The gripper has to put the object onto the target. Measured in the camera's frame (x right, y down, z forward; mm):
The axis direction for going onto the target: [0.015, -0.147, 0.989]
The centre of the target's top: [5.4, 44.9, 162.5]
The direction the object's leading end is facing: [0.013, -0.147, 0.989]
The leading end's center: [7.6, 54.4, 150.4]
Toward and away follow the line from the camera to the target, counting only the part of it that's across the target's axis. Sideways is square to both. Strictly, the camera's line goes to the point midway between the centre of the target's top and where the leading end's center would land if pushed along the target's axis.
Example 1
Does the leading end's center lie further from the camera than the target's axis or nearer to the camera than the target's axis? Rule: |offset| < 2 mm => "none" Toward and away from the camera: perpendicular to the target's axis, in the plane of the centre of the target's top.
further
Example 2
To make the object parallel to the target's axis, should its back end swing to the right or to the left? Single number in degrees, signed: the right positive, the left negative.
0
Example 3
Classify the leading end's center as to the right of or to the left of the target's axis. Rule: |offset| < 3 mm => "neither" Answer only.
neither
